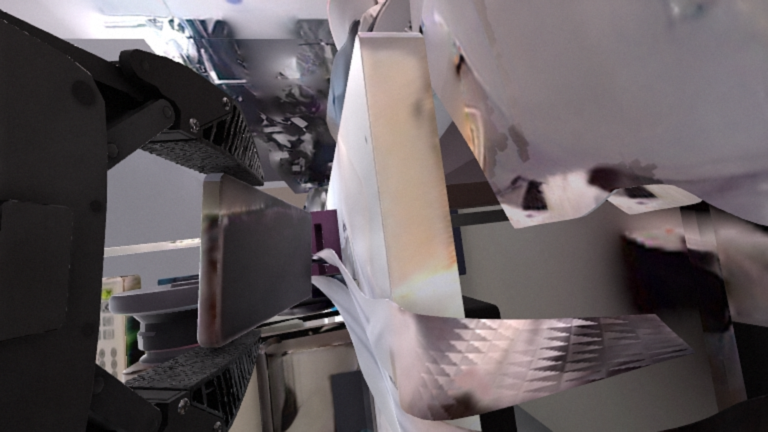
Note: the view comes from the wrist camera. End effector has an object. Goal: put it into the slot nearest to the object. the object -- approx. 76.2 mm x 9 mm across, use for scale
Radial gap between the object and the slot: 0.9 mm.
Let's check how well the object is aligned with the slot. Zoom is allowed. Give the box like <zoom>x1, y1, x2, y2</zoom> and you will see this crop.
<zoom>160, 130, 440, 410</zoom>
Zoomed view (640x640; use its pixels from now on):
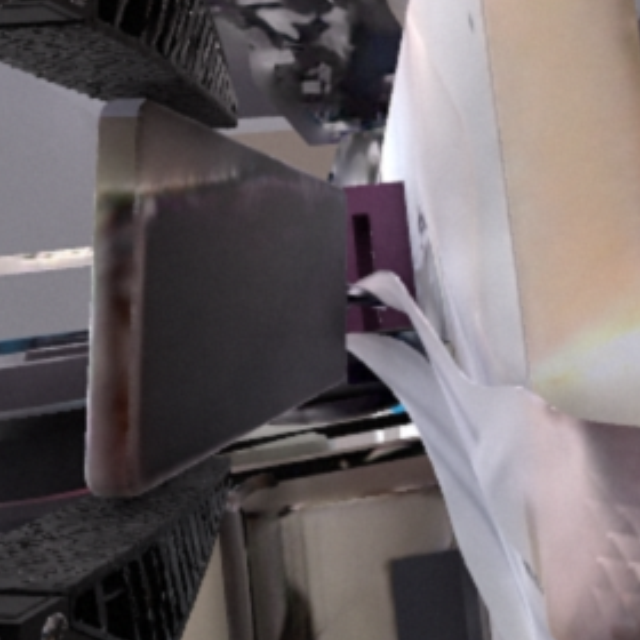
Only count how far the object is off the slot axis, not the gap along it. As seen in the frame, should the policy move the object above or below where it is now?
Above
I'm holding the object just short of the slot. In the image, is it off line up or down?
down
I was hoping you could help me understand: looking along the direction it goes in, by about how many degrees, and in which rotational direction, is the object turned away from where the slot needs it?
6.0° clockwise
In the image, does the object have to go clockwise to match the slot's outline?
No.
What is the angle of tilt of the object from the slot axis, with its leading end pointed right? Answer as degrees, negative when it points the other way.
12.6
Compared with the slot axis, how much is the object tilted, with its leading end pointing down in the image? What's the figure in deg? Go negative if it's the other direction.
-0.6
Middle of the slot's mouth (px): (366, 273)
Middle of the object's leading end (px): (336, 284)
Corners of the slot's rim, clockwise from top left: (351, 214), (368, 212), (381, 333), (364, 335)
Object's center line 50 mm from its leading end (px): (299, 285)
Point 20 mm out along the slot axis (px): (366, 273)
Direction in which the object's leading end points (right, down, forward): [0.03, 0.10, 0.99]
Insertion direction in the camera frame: [-0.19, 0.11, 0.98]
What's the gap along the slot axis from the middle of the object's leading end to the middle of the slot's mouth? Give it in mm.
Hard to tell from nearly end-on: probably 183 to 236 mm. A side view would help.
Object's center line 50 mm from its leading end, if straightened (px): (332, 284)
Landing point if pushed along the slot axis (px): (343, 283)
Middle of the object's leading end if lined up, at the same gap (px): (372, 267)
